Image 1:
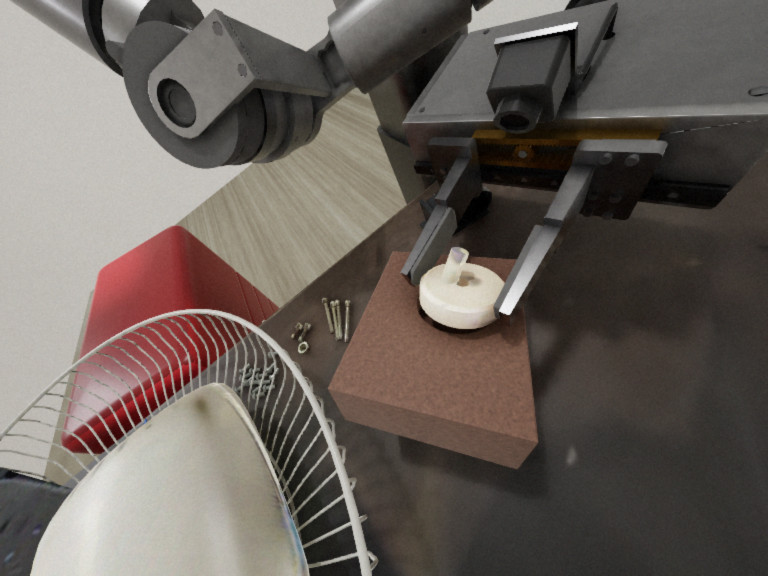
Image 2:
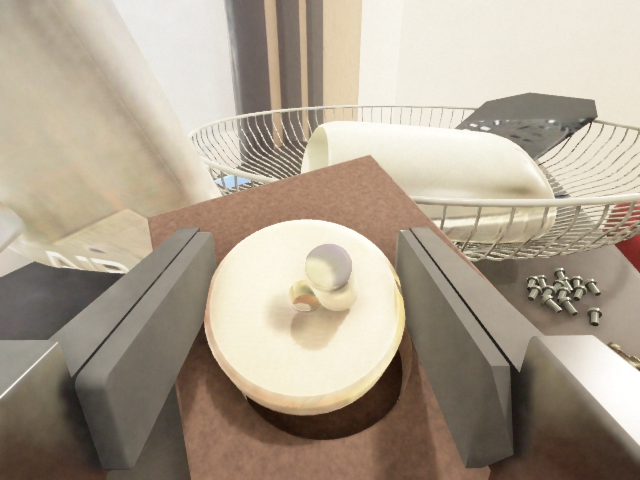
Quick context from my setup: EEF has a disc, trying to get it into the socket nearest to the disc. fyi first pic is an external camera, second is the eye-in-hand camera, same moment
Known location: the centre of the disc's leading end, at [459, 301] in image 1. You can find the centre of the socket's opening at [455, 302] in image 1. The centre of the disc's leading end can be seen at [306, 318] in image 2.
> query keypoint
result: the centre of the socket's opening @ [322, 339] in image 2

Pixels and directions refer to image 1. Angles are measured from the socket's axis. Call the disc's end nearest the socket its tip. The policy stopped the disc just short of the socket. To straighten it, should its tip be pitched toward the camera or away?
Its tip should be pitched away from the camera.
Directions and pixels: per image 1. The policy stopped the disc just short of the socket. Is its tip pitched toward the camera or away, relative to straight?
Its tip is pitched toward the camera.
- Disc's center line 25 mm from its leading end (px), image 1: [465, 259]
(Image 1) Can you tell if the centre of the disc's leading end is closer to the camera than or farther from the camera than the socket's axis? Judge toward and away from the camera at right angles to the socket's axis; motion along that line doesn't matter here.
Closer
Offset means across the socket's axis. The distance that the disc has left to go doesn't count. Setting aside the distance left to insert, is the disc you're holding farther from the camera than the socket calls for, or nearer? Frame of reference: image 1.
Nearer
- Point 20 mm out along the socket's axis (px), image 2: [322, 293]
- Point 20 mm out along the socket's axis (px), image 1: [457, 274]
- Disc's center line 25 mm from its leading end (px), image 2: [304, 262]
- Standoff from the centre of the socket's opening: 5 mm
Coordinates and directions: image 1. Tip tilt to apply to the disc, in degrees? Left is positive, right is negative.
-1.7°
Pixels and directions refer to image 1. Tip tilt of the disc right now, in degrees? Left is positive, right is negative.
+1.7°
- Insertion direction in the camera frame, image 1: [0.13, 0.74, 0.66]
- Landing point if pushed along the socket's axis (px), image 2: [307, 328]
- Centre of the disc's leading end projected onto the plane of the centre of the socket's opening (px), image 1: [459, 308]
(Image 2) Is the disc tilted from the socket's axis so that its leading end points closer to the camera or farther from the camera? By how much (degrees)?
Farther, 6.6 deg
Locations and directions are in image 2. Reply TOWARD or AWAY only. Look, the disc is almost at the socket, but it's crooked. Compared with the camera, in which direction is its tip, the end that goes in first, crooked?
AWAY
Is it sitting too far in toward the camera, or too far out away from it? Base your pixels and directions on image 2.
Too far out away from it
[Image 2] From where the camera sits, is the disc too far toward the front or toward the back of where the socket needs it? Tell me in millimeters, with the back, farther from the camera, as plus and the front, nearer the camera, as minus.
+3 mm
